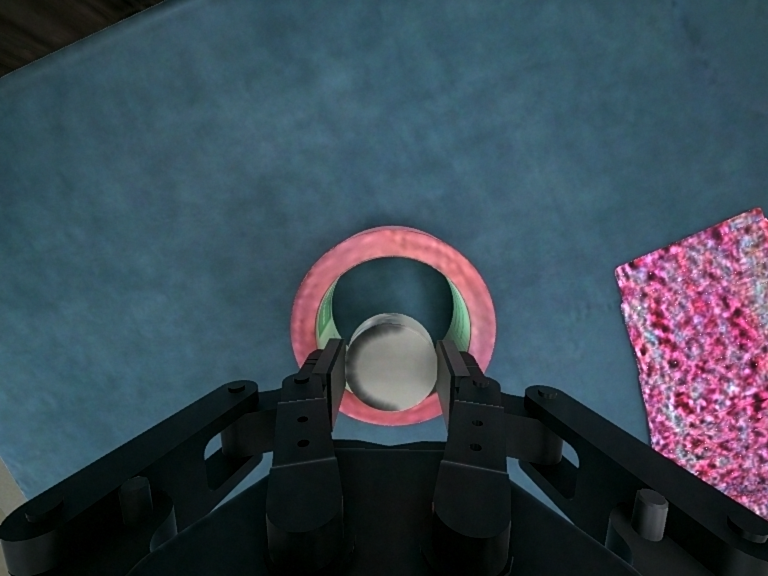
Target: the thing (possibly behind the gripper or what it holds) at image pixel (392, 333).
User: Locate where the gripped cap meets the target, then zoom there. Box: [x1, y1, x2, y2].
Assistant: [210, 210, 520, 520]
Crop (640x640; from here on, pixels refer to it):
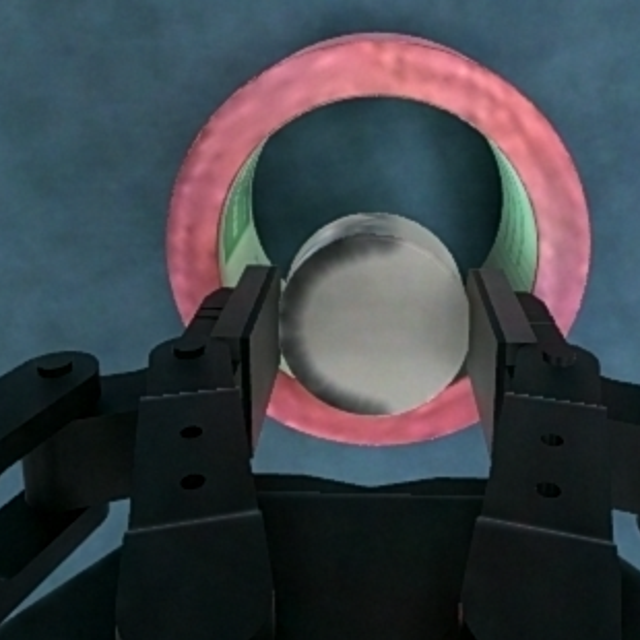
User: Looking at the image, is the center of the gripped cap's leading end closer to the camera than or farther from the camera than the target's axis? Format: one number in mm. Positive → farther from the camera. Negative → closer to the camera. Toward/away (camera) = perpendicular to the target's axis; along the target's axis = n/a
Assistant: 8.3
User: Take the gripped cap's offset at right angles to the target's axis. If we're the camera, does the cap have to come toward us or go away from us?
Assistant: toward us
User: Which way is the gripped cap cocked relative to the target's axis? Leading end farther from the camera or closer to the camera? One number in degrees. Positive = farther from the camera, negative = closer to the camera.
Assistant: 0.8
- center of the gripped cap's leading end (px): (374, 296)
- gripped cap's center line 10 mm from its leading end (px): (373, 313)
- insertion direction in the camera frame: [0.02, -0.20, 0.98]
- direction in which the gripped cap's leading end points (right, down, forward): [0.02, -0.19, 0.98]
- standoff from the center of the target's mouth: 4.9 mm
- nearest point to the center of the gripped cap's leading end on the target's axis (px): (377, 262)
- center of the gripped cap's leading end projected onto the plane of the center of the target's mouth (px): (374, 288)
